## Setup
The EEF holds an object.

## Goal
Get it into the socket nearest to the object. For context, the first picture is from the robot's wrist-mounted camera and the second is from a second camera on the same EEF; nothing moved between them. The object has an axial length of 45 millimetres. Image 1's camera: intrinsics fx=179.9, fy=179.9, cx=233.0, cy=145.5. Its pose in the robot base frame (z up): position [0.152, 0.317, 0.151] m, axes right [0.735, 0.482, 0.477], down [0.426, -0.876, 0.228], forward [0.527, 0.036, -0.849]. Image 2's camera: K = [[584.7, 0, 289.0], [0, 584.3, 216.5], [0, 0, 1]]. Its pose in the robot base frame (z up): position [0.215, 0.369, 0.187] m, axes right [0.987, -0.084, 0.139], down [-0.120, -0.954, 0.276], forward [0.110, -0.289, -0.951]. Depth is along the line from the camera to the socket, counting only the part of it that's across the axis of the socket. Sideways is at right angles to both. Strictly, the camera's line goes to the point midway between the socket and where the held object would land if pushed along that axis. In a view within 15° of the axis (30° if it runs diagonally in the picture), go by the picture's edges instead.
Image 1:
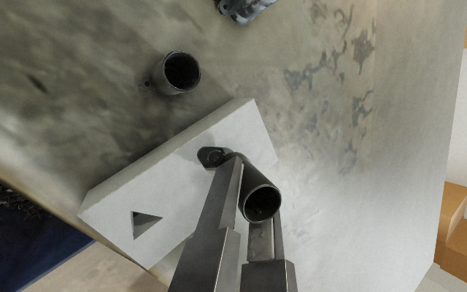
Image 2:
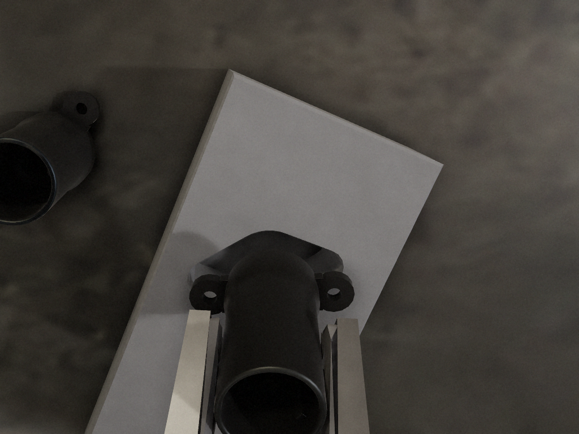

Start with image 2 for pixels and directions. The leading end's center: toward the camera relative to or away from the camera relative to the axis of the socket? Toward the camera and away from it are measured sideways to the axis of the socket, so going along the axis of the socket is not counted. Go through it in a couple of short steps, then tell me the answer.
Image 2: leading end at (272, 290), socket at (266, 274)
Image 1: leading end at (233, 168), socket at (222, 163)
Let g be the gap along the axis, d the offset away from image 2's camera, and s the offset to the right in image 2
s ≈ 0.2 mm
In image 2 it looks 4.3 mm out along the axis: 0.38 g + 0.92 d = 4.3
In image 1 it looks 8.2 mm out along the axis: 0.52 g + 0.26 d + 0.81 s = 8.2
Solving: g = 16.5 mm, d = -2.2 mm
So: toward

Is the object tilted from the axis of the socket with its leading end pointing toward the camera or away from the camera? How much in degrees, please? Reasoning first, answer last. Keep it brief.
If it were straight, the object would be seen about 24° from end-on
It's seen about 31° from end-on
Its tail end leans 31 - 24 = 7° away from the camera, so its leading end points toward the camera
So: 7 degrees toward

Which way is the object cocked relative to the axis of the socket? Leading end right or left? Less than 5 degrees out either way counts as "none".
right
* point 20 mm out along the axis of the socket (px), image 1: (234, 172)
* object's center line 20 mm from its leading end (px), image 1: (243, 181)
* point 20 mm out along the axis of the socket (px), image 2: (274, 303)
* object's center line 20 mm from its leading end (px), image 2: (271, 335)
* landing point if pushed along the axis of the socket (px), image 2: (265, 267)
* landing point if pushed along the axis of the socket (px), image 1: (223, 161)
